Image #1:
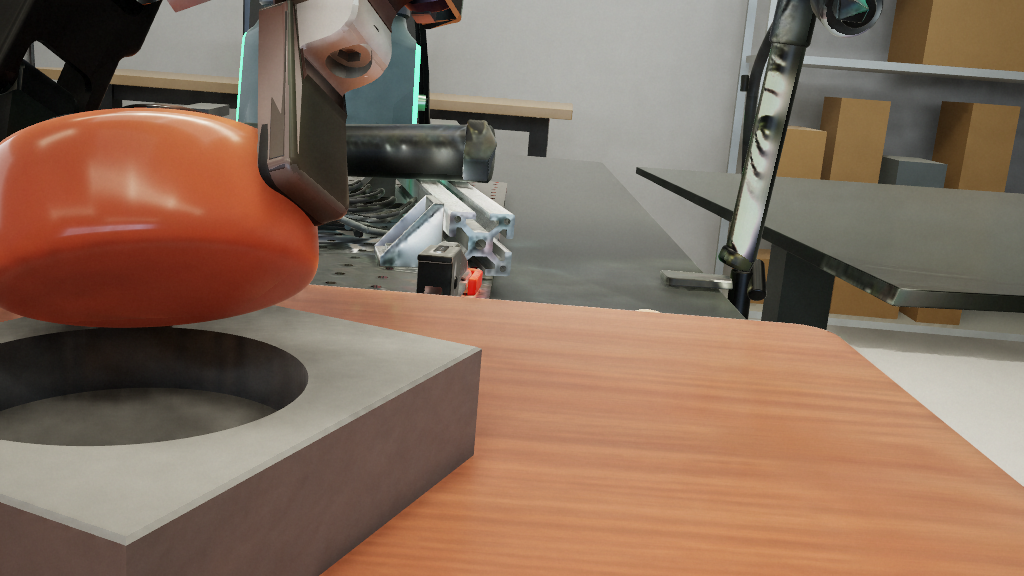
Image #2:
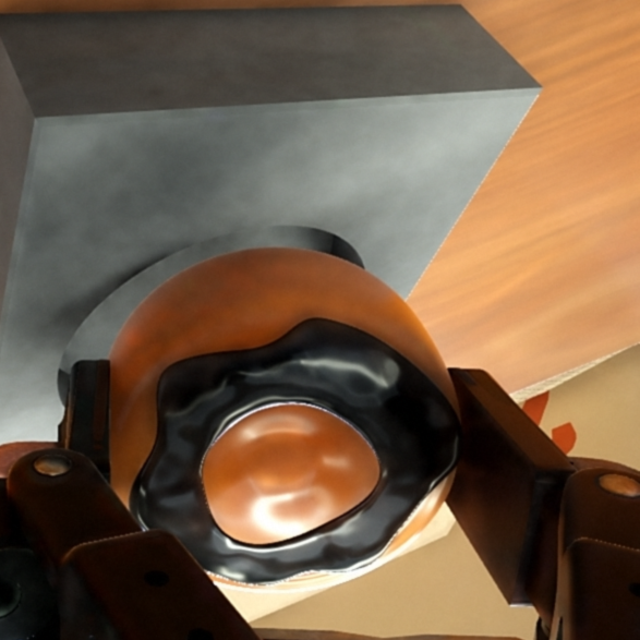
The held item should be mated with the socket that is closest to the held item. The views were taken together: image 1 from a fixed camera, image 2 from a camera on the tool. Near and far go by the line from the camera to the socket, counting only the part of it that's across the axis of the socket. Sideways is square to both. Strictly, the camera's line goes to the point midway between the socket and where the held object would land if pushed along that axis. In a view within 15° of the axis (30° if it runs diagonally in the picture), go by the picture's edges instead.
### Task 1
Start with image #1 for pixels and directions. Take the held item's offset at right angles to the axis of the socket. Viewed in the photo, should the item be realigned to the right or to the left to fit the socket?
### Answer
Left
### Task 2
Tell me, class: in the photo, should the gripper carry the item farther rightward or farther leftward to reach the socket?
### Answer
It should carry it farther leftward.
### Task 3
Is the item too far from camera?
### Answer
Yes
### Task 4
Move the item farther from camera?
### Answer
No
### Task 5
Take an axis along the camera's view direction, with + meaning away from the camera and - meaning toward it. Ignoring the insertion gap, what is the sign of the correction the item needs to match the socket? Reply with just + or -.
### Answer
-
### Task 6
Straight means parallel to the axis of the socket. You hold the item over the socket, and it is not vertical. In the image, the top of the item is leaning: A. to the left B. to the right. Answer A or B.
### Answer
A
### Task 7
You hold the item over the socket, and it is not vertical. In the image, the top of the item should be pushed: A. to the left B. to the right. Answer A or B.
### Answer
B
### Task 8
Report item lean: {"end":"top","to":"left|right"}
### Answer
{"end":"top","to":"left"}
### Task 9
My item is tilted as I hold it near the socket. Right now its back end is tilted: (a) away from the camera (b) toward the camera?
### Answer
a
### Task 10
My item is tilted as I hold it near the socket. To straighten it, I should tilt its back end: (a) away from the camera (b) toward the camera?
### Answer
b
